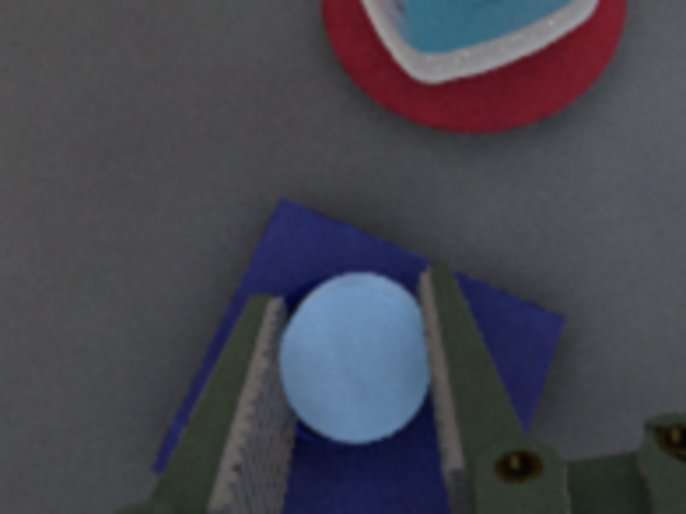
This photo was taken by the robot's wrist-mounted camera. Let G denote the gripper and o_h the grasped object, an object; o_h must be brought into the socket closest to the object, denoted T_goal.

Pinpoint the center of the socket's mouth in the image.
(336, 357)
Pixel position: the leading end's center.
(360, 344)
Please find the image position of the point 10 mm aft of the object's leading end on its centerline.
(357, 354)
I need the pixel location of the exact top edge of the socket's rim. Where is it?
(337, 275)
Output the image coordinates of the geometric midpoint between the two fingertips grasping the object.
(357, 332)
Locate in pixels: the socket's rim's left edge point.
(257, 357)
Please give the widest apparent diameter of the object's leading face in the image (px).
145
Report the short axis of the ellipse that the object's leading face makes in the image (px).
139
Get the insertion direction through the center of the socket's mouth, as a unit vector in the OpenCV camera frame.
[0.11, 0.37, 0.92]
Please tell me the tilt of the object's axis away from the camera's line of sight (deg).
12.2
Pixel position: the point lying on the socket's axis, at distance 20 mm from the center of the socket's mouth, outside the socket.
(323, 352)
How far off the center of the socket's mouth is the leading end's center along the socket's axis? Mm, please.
Hard to tell when looking along the axis: about 2 to 22 mm. A look from the side would settle it.
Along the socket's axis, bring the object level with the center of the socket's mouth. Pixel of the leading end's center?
(363, 346)
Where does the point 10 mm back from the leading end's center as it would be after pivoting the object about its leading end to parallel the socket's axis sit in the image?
(355, 341)
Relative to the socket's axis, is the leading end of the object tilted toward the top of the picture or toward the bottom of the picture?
Up
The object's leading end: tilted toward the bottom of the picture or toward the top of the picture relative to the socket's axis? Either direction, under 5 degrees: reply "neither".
Up
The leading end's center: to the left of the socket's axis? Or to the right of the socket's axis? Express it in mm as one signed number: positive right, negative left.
6
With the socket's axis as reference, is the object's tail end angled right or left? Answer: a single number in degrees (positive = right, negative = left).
2.1
